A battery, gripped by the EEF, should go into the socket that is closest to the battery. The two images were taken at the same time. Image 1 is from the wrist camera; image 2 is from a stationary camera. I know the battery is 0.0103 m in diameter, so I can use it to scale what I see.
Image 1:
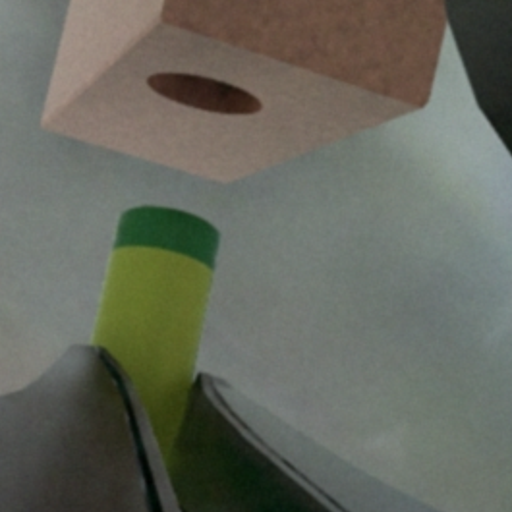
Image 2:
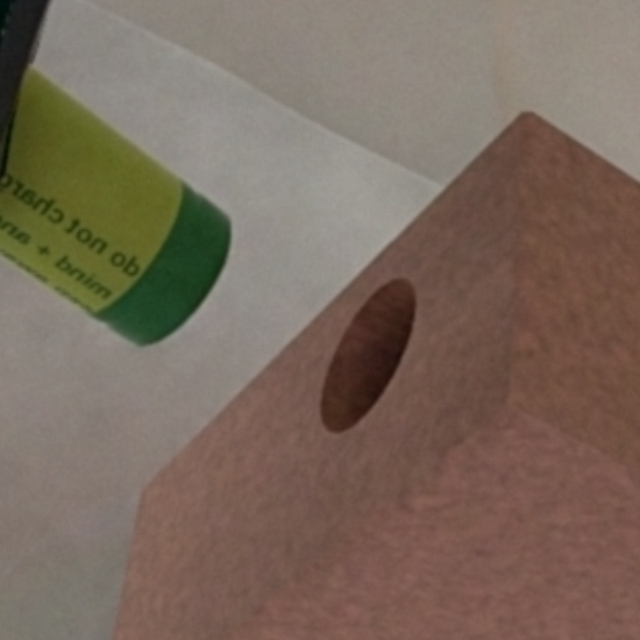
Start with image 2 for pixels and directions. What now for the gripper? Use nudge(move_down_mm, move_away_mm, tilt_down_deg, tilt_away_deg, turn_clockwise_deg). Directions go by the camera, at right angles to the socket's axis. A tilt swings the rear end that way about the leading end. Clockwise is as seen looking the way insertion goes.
nudge(-1.4, -1.1, 8, 6, 0)
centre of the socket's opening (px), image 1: (204,94)
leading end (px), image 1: (172,214)
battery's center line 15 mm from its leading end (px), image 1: (141,361)
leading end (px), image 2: (196,291)
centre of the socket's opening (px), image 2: (366,355)
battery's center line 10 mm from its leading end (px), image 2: (64,197)
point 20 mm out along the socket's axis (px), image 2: (89,209)
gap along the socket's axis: 11.7 mm
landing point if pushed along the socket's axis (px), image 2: (351,371)
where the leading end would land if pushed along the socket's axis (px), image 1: (200,98)
